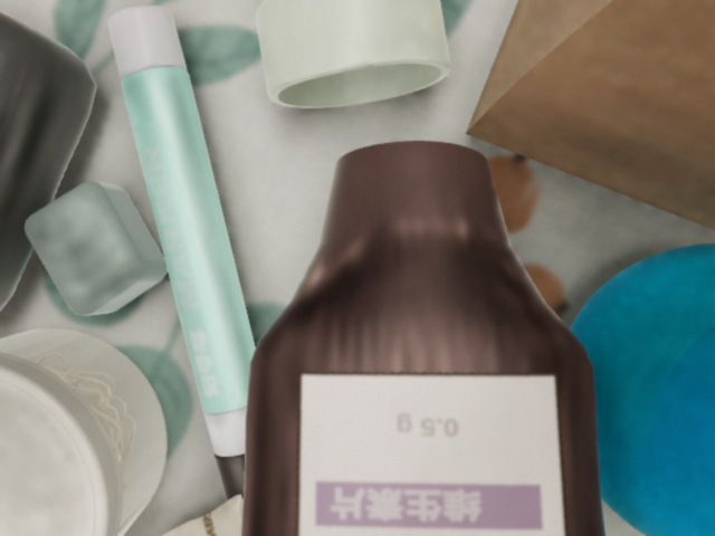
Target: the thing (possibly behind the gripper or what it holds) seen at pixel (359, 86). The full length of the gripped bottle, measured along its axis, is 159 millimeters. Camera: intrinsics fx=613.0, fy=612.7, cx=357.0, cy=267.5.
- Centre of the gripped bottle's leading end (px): [411, 169]
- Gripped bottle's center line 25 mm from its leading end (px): [411, 287]
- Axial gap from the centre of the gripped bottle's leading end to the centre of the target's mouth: 20 mm
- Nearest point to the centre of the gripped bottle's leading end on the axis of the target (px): [372, 177]
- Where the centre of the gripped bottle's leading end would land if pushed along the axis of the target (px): [398, 75]
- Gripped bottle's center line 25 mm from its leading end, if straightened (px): [426, 287]

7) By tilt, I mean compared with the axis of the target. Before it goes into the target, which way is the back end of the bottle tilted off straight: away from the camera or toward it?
The back end is tilted 16° toward the camera.

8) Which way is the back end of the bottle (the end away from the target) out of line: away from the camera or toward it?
Toward it

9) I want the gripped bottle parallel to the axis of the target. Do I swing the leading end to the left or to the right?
Left

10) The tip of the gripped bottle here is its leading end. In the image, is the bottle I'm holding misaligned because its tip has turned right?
Yes

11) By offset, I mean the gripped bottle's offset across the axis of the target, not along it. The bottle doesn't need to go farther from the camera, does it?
Yes, it does.

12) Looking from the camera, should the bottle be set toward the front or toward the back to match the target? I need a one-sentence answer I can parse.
It should be set toward the back.
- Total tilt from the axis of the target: 18°
